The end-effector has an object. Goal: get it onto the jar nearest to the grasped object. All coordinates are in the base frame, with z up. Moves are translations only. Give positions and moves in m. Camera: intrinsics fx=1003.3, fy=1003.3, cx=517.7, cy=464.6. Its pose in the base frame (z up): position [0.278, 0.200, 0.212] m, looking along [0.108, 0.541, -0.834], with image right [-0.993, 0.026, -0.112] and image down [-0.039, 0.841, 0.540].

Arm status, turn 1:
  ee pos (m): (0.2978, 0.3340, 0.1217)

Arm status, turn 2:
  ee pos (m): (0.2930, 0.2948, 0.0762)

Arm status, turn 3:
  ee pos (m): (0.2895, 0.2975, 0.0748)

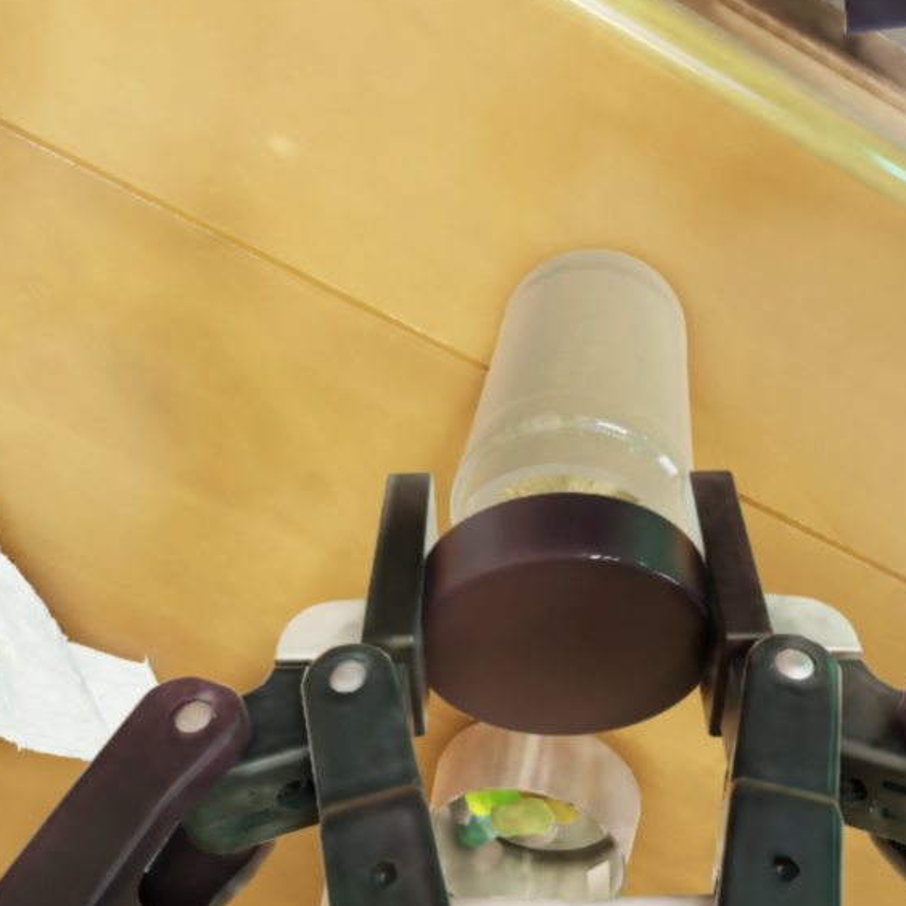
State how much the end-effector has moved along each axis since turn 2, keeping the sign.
(-0.0035, 0.0027, -0.0014)
